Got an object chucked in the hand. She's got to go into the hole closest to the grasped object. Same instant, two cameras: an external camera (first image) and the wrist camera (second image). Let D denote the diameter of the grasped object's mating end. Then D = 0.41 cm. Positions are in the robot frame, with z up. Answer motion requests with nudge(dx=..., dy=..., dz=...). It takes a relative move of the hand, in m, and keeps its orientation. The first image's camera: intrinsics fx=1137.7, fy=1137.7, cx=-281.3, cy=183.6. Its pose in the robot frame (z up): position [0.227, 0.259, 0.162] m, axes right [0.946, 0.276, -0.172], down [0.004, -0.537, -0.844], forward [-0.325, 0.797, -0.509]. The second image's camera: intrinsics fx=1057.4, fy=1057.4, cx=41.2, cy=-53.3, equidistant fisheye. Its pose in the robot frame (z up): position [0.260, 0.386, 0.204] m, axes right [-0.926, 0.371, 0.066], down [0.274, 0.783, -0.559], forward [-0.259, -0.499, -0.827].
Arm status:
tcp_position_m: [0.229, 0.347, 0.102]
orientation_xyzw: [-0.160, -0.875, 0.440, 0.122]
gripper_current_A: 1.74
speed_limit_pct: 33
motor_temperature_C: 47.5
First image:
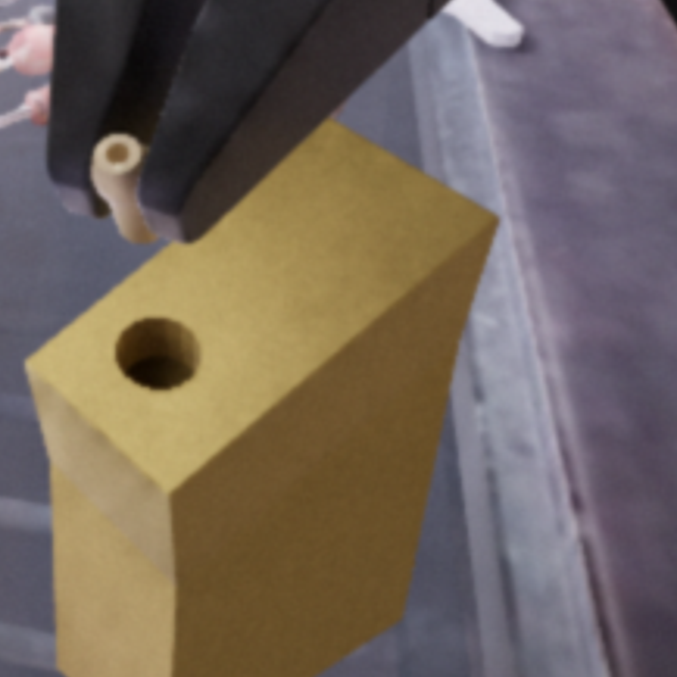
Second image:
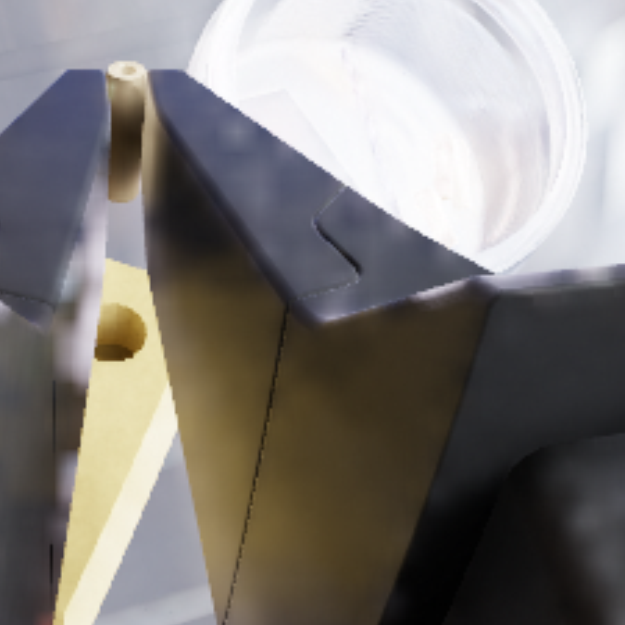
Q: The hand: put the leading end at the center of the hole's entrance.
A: nudge(dx=0.002, dy=0.010, dz=-0.024)
